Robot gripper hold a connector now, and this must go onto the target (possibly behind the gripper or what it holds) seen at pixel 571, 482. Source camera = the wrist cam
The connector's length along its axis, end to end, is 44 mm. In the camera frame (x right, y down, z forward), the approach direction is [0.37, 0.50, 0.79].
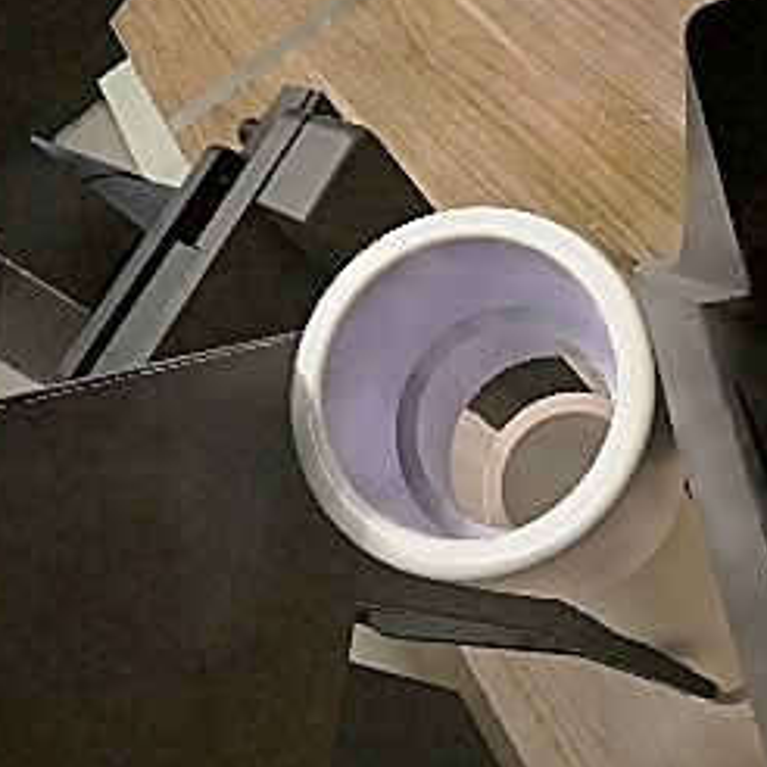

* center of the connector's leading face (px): (552, 459)
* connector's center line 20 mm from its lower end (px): (519, 429)
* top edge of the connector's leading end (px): (540, 335)
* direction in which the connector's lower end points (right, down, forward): [0.30, 0.39, 0.87]
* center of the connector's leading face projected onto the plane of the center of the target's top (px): (573, 483)
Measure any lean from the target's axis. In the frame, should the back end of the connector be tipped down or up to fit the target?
up
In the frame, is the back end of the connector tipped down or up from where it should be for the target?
down
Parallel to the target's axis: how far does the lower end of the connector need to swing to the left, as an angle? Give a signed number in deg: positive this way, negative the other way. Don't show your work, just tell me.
-4
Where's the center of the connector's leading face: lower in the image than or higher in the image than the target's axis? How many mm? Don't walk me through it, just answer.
0.2 mm lower
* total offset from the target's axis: 0.3 mm
